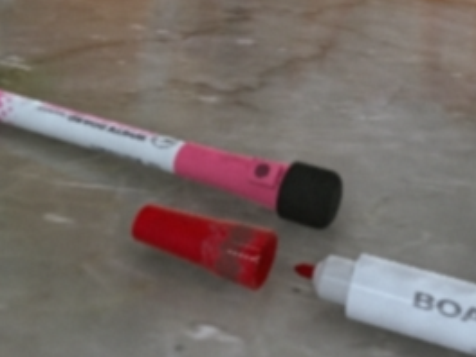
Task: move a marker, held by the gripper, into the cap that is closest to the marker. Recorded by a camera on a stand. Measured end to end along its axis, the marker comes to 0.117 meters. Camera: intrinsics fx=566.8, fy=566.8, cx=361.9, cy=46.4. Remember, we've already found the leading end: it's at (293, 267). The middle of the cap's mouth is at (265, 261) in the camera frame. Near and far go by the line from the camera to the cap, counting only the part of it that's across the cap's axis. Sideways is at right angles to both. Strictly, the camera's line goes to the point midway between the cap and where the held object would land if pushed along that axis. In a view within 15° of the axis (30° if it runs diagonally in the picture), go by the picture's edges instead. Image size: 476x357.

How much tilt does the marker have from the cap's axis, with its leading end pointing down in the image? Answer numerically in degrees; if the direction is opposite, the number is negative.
2
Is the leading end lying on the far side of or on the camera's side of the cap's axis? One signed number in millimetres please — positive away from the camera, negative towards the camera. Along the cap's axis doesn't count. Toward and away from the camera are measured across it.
0.4
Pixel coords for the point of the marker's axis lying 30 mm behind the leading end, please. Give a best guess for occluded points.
(418, 302)
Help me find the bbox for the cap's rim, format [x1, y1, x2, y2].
[253, 234, 277, 289]
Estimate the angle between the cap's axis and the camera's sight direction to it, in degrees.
73°
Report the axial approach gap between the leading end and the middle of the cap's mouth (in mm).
6.8 mm
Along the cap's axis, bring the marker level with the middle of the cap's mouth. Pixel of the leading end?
(267, 258)
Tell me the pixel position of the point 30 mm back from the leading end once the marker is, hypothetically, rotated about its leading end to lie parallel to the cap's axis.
(418, 306)
